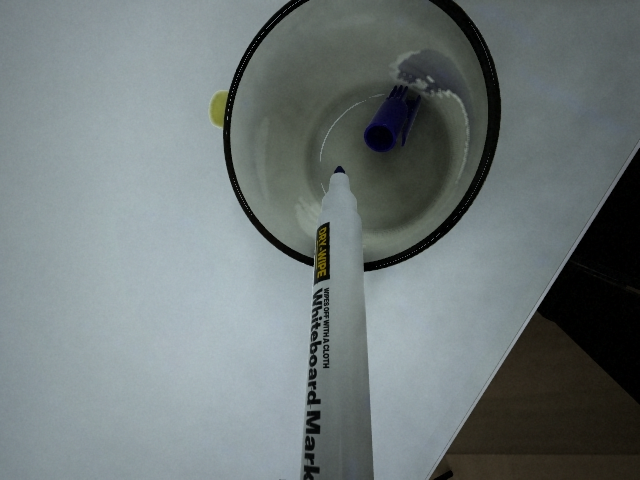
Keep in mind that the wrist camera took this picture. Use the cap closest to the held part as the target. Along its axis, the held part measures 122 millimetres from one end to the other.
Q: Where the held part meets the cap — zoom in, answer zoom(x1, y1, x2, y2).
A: zoom(250, 70, 430, 250)
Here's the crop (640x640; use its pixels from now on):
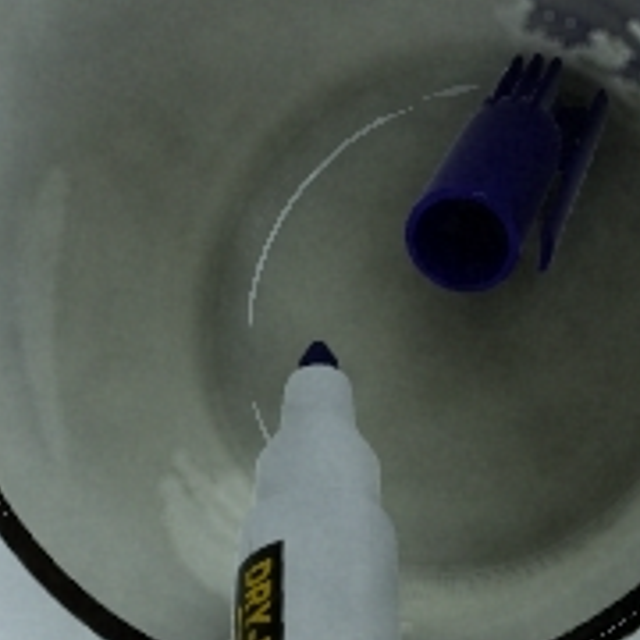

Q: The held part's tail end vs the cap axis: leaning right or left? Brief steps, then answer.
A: Leading end at (318, 345)
30 mm back along its center line: (316, 552)
If it were straight, that would be at (202, 537)
The difference has a component of 106.7 px right
At about 10.48 px/mm, that's 106.7 / 10.48 = 10.2 mm
Its tail end leans asin(10.2 / 30) = 20° that way, so its leading end points left
Final answer: Right

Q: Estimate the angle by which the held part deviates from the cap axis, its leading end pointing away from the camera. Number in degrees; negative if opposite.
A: +8

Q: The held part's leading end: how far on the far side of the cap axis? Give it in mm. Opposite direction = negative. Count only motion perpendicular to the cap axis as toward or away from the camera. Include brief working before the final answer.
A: Leading end at (318, 345), cap at (460, 243)
Gap along the axis ≈ 34.6 mm
Pushed straight in, it lands at (417, 180)
Its miss has a component of 32.5 px toward the camera
Scale that way ≈ 6.74 px/mm
Offset = 32.5 / 6.74 = 4.8 mm
Final answer: -4.8

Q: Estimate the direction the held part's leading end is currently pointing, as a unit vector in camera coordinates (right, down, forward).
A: [0.05, -0.81, 0.59]
